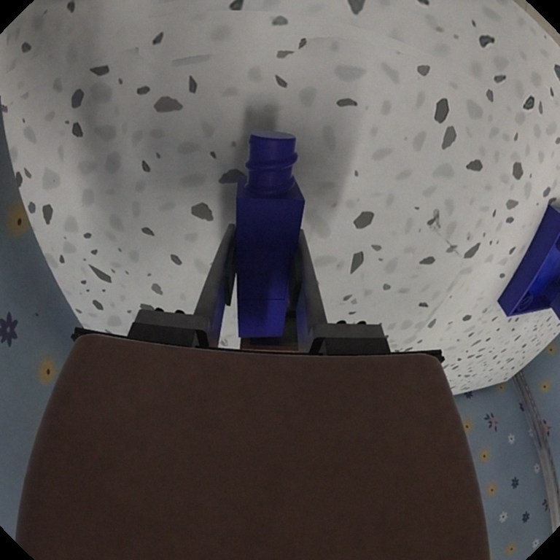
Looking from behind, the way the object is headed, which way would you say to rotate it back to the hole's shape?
Clockwise.

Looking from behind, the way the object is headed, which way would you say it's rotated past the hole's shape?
Counterclockwise.

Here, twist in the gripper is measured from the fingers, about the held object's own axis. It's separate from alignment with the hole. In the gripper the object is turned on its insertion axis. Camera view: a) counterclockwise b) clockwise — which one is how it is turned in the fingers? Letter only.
a

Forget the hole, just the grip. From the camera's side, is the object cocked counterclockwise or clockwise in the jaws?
counterclockwise

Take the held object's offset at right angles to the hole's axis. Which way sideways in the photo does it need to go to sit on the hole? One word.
right

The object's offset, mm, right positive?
-14 mm
